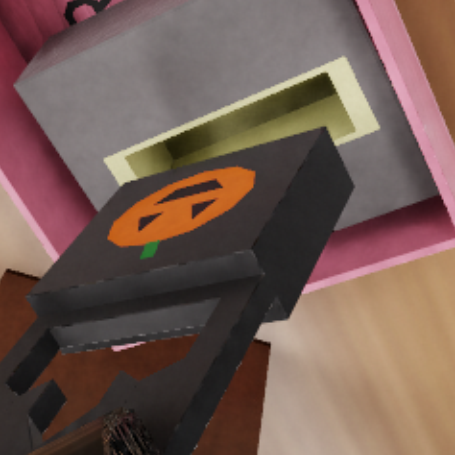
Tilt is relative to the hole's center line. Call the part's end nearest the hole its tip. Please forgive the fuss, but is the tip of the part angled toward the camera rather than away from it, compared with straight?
Yes
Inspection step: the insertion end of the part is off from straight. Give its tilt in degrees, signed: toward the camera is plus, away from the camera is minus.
5.6°
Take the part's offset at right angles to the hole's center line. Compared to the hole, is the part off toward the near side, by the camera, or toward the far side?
Toward the near side, 4.9 mm.
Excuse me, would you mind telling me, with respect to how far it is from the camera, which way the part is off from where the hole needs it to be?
Too near the camera
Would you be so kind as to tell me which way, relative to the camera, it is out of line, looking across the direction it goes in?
Toward the camera
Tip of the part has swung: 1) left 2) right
2
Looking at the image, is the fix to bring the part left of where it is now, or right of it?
The fix is to bring it left.
